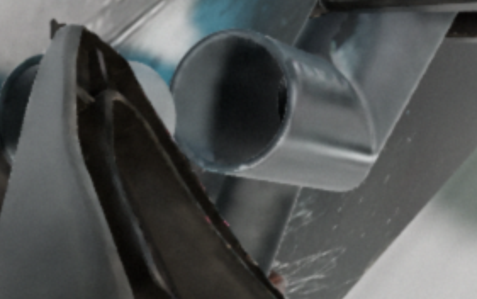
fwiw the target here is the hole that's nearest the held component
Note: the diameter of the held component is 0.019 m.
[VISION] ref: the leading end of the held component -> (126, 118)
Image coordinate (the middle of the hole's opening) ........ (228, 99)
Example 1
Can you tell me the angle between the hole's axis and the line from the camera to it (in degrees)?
30
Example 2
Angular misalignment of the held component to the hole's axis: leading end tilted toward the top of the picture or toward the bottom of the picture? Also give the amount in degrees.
6° up
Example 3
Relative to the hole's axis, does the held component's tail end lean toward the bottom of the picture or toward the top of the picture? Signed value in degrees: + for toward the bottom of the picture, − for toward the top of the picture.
6
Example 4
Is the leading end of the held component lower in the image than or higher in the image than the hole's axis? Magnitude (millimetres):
7.5 mm lower
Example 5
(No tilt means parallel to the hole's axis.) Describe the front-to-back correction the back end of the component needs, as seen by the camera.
Leaning away from the camera
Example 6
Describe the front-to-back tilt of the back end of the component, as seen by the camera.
Leaning toward the camera
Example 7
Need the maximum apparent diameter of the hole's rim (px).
128
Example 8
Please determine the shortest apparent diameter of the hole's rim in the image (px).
111
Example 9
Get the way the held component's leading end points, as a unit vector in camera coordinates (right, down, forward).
[0.50, 0.04, 0.86]
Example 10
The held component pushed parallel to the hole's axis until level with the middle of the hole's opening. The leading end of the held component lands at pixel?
(219, 138)
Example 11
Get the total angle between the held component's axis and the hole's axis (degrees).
9
